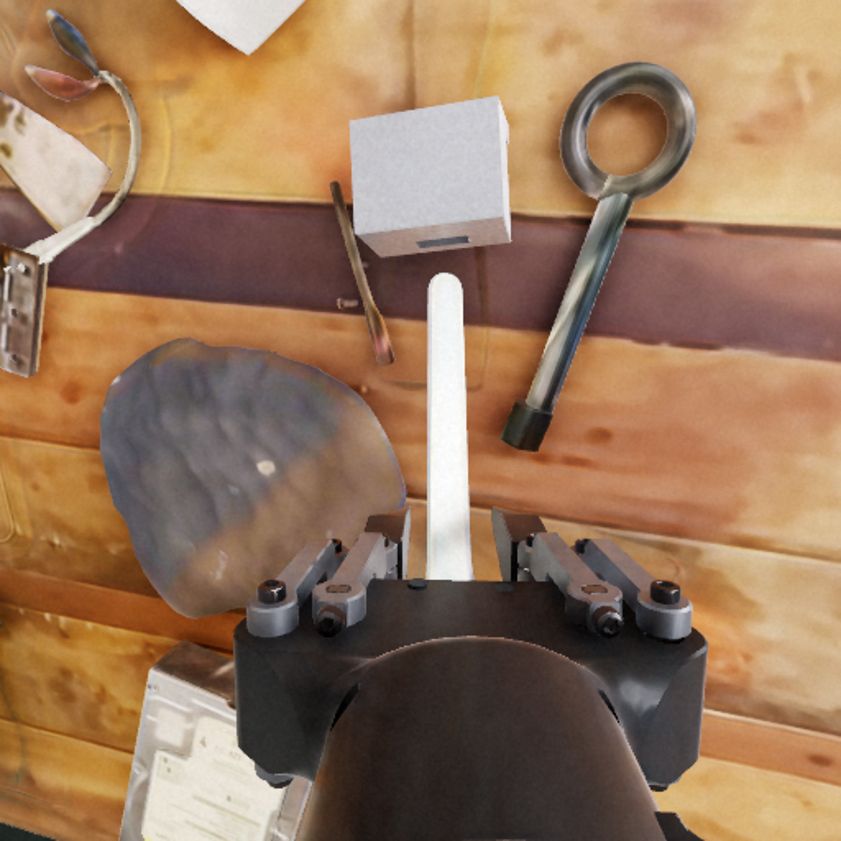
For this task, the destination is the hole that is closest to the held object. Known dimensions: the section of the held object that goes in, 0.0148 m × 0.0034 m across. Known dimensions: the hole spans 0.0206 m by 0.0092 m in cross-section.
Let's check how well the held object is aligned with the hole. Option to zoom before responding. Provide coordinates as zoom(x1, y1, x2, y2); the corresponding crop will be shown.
zoom(300, 220, 540, 460)
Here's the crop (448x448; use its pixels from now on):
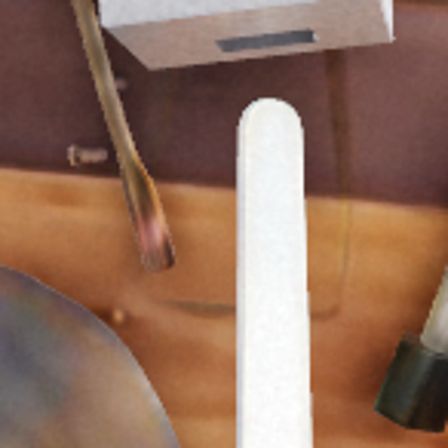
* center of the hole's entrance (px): (266, 41)
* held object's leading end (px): (269, 99)
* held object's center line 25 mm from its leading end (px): (272, 219)
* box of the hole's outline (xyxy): [213, 28, 318, 52]
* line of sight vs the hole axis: 73°
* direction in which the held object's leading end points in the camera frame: [-0.02, -1.00, 0.02]
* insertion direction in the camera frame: [-0.05, -1.00, 0.02]
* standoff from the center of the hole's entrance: 12.2 mm
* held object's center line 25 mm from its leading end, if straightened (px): (275, 219)
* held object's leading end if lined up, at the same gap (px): (269, 99)
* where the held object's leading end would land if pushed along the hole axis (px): (266, 41)

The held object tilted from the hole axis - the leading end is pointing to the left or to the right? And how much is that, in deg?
2° right

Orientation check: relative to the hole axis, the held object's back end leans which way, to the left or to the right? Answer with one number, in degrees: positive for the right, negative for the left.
-2

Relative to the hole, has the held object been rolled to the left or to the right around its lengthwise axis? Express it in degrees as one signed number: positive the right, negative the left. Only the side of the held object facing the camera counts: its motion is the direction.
39

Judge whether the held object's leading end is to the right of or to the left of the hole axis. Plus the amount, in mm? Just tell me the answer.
0.1 mm right
